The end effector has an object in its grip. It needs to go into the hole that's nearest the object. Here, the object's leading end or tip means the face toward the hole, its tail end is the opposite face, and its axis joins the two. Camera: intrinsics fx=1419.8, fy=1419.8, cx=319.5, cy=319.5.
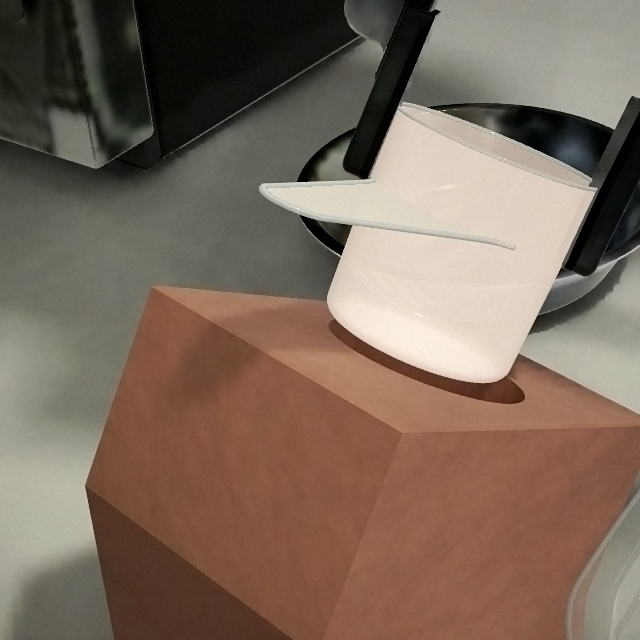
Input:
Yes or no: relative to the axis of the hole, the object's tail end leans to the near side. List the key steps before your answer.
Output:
Leading end at (413, 342)
30 mm back along its center line: (465, 220)
If it were straight, that would be at (461, 218)
The difference has a component of 0.6 px to the near side
At about 0.49 px/mm, that's 0.6 / 0.49 = 1.2 mm
Its tail end leans asin(1.2 / 30) = 2° that way, so its leading end points to the far side
Answer: Yes
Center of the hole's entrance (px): (426, 359)
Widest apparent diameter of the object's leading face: 191 px
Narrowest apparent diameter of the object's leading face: 46 px
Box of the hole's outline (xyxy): [328, 318, 525, 403]
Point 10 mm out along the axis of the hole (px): (442, 318)
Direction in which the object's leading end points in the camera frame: [-0.37, 0.90, 0.25]
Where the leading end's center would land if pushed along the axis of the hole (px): (410, 351)
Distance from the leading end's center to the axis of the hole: 4.3 mm
